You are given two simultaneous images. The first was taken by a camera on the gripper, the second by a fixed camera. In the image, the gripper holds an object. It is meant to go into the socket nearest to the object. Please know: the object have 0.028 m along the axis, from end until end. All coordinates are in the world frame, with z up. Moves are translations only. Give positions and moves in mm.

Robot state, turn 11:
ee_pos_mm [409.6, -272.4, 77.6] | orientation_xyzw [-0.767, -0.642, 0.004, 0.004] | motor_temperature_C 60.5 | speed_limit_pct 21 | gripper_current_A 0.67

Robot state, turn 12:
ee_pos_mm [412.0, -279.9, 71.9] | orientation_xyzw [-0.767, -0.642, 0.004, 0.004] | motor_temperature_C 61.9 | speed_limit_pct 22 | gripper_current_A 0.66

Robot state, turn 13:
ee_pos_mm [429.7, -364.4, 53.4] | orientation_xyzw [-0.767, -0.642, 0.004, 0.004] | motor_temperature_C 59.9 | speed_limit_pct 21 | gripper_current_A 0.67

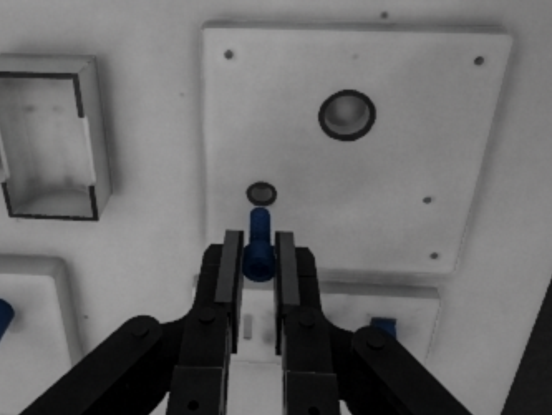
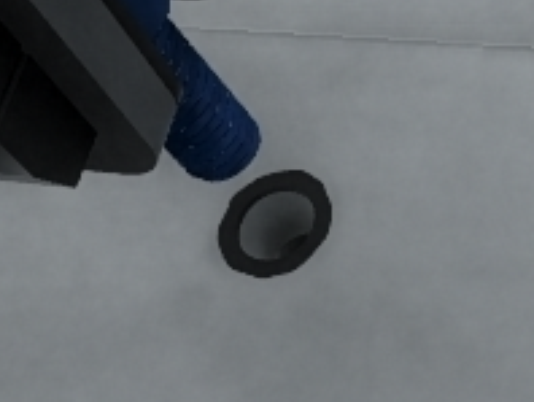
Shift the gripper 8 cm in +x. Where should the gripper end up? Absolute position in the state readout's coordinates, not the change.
[509.7, -364.4, 53.4]
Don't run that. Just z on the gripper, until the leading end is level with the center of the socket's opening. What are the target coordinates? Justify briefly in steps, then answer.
Now at [429.7, -364.4, 53.4]
Move by [0.0, 0.0, -13.9]
x: 429.7 + 0.0 = 429.7
y: -364.4 + 0.0 = -364.4
z: 53.4 - 13.9 = 39.5
So: [429.7, -364.4, 39.5]
